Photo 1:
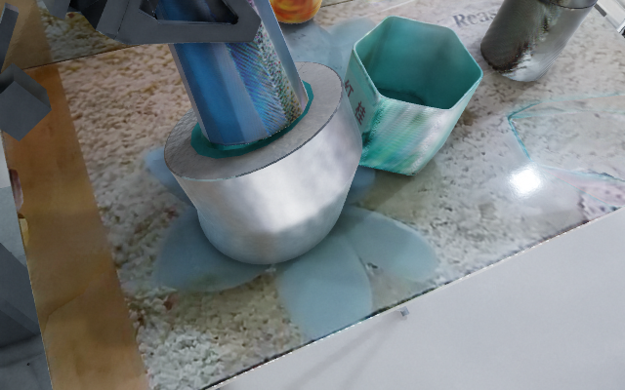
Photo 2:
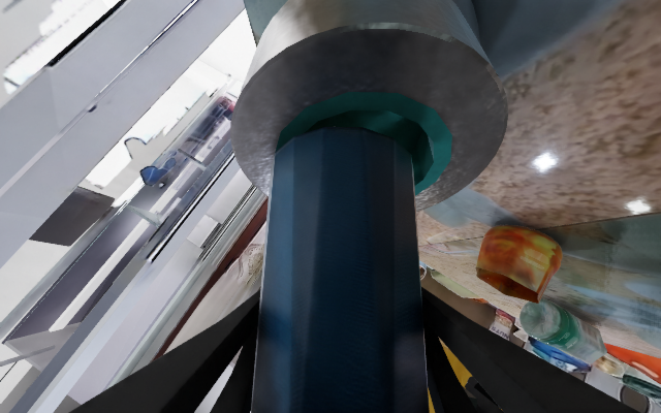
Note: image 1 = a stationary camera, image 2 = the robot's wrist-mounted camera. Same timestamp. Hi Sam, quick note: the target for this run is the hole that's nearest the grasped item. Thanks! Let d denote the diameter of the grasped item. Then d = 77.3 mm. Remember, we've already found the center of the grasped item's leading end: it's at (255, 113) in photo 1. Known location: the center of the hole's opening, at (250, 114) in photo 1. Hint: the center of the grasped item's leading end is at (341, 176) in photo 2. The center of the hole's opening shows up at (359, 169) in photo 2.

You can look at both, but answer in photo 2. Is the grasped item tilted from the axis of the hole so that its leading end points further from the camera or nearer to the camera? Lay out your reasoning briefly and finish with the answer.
If it were straight, the grasped item would be seen about 53° from end-on
It's seen about 57° from end-on
Its rear end leans 57 - 53 = 4° further from the camera, so its leading end points nearer to the camera
=> nearer
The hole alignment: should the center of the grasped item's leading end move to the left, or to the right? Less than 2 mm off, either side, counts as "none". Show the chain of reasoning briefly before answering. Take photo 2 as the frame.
Leading end at (341, 176), hole at (359, 169)
Gap along the axis ≈ 4.2 mm
Pushed straight in, it lands at (341, 170)
Its miss has a component of 18.3 px to the left
Scale that way ≈ 1.73 px/mm
Offset = 18.3 / 1.73 = 10.6 mm
=> right
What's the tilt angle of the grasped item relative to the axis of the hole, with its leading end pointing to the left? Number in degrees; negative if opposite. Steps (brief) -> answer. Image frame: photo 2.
Leading end at (341, 176)
50 mm back along its center line: (340, 264)
If it were straight, that would be at (340, 263)
The difference has a component of 0.4 px to the left
At about 2.13 px/mm, that's 0.4 / 2.13 = 0.2 mm
Its rear end leans asin(0.2 / 50) = 0° that way
=> 0
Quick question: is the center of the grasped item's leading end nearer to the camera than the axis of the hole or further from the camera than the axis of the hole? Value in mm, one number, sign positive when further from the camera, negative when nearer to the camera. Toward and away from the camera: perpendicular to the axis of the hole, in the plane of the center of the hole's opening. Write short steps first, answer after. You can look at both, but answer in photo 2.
Photo 2: leading end at (341, 176), hole at (359, 169)
Photo 1: leading end at (255, 113), hole at (250, 114)
Let g be the gap along the axis, d the offset away from photo 2's camera, and s the offset to the right in photo 2
s ≈ -10.6 mm
In photo 2 it looks 3.2 mm out along the axis: 0.78 g + 0.63 d + 0.03 s = 3.2
In photo 1 it looks 3.3 mm across the axis (right is positive): 0.96 d - 0.28 s = 3.3
Solving: g = 4.2 mm, d = 0.3 mm
=> +0.3
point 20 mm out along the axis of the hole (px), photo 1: (239, 91)
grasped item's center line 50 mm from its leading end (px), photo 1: (228, 48)
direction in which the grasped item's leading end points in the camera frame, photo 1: [0.27, 0.74, 0.61]
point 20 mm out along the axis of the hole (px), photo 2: (360, 199)
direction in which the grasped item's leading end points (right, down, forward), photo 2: [0.03, -0.90, 0.43]
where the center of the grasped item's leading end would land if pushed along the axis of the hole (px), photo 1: (258, 118)
